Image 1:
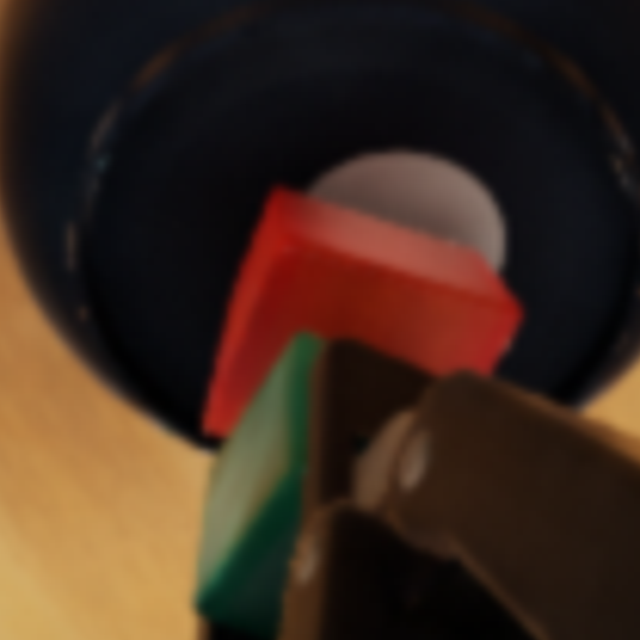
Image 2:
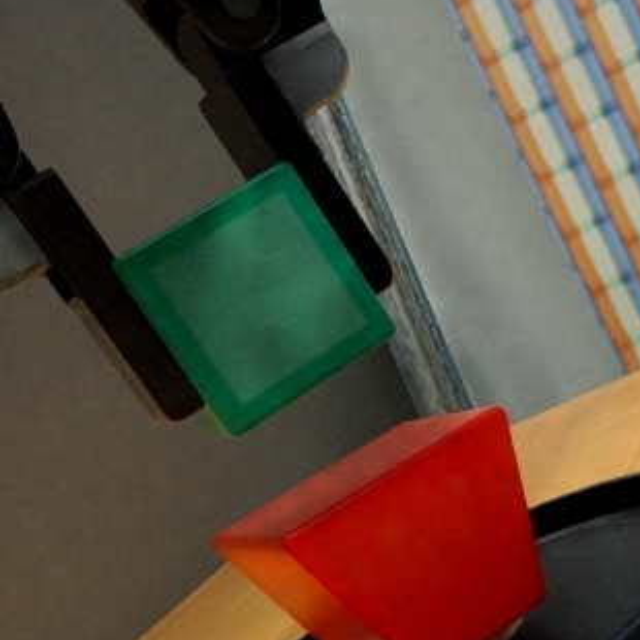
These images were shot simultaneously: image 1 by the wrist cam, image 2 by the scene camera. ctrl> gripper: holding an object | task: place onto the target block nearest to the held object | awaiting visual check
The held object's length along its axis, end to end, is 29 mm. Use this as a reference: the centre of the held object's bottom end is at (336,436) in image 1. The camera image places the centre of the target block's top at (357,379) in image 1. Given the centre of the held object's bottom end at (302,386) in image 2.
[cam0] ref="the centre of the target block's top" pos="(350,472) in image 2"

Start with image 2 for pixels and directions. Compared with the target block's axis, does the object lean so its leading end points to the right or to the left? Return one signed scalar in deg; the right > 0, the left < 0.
5

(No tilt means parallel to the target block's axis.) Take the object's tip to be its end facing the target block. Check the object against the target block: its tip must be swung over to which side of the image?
Left

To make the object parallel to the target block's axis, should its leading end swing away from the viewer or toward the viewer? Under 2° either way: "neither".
neither

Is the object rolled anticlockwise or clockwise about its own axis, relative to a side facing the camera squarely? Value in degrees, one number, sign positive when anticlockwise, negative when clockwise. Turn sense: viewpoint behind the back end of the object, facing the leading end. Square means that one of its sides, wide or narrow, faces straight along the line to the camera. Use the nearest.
10

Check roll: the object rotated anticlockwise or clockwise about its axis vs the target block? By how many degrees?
Clockwise, 9°

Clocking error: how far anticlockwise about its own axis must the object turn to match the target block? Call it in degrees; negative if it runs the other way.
9
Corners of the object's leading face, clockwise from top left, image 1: (298,323), (473,400), (370,534), (204,468)
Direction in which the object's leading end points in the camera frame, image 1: [-0.02, -0.34, 0.94]
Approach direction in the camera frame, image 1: [0.02, -0.41, 0.91]
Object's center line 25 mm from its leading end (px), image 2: (206,245)
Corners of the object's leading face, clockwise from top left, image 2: (208,437), (358,340), (402,331), (235,441)
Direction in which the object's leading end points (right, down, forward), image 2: [0.50, 0.83, 0.25]
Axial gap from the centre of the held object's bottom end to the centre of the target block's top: 15.7 mm
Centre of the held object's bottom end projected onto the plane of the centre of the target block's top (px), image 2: (352,475)
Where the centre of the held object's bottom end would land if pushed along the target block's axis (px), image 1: (338,367)

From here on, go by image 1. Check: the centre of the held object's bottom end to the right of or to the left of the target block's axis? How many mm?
Left, 2.9 mm

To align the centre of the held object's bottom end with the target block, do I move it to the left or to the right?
Right
